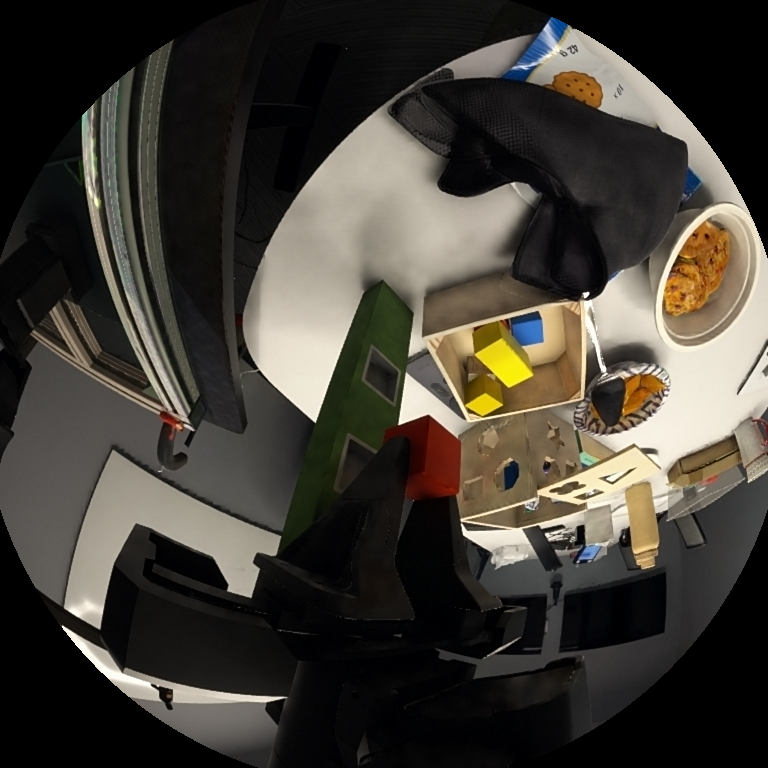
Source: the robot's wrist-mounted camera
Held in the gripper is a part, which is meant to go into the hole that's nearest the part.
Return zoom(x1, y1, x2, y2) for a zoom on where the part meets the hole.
zoom(310, 350, 490, 530)
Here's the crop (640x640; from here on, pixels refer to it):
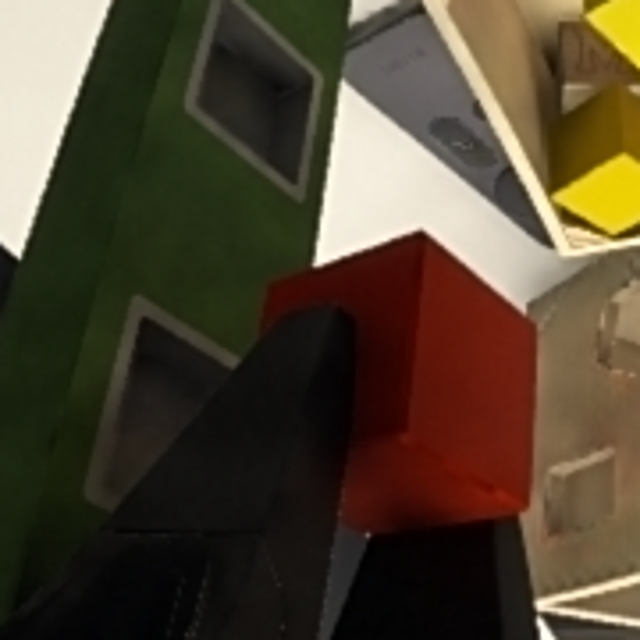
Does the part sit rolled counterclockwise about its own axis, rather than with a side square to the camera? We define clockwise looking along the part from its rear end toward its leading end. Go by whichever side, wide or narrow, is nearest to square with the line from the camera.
no
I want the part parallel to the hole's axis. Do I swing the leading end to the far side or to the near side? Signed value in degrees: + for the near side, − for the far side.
2
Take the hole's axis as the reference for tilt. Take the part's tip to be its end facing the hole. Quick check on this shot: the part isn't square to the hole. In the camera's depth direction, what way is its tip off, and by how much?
Away from the camera, 2°
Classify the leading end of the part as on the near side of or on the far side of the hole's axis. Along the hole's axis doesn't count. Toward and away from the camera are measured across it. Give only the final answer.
near side
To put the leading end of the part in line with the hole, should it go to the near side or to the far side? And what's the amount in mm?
2 mm to the far side
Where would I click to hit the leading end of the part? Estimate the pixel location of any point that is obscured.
(316,412)
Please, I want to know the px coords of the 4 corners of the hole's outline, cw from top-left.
(141,313), (262,387), (234,547), (99,487)
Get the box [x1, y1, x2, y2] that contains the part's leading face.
[226, 280, 389, 538]
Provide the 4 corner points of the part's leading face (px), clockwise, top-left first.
(265,280), (389,365), (366,538), (226,469)
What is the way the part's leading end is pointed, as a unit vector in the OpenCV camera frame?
[-0.71, 0.35, 0.61]
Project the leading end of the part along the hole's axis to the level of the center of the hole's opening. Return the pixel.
(181,435)
